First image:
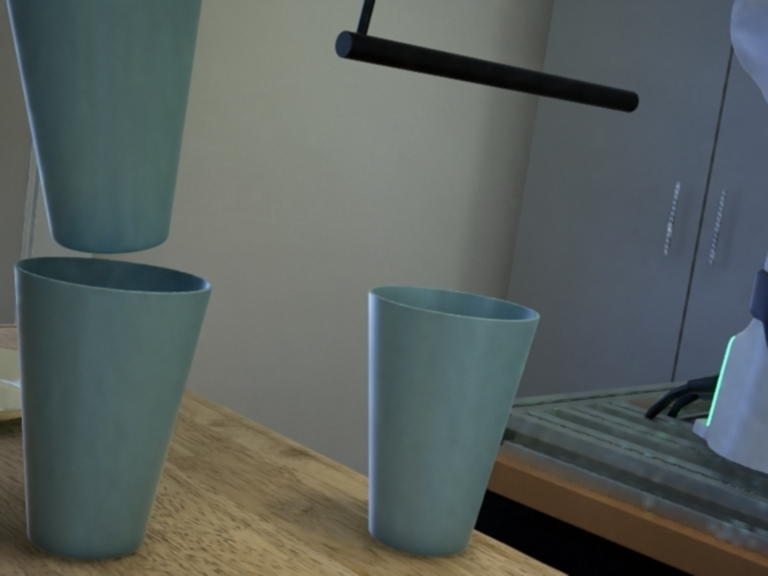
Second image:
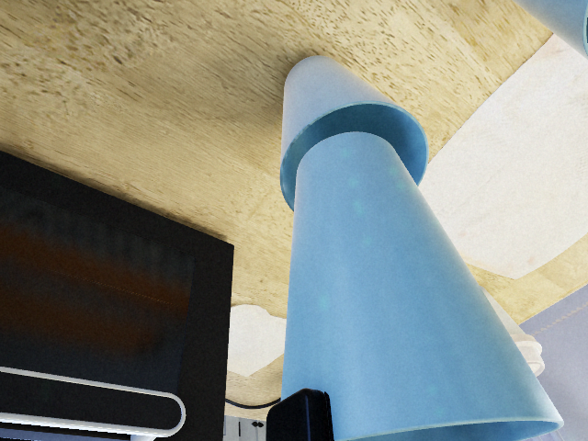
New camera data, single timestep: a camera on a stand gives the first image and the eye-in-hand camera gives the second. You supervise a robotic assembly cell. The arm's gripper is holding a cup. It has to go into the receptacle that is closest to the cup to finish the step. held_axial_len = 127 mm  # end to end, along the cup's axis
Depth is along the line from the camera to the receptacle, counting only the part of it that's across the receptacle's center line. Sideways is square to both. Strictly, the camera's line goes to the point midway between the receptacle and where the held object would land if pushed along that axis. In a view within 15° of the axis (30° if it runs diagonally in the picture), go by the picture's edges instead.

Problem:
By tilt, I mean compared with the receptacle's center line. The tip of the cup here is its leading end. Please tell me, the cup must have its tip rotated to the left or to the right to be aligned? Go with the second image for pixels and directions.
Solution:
To the left.
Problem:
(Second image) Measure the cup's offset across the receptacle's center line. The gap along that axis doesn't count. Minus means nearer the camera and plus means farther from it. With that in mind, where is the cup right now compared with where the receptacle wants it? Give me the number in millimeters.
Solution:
-15.7 mm
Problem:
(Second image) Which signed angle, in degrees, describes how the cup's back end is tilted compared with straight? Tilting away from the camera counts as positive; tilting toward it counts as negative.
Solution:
+9°
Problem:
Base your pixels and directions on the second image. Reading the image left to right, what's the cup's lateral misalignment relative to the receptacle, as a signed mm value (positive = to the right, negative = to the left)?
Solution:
-3.5 mm
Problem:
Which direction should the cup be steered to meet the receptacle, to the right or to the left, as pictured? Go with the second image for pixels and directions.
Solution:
It should be steered to the right.
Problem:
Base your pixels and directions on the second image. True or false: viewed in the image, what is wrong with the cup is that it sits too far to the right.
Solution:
False
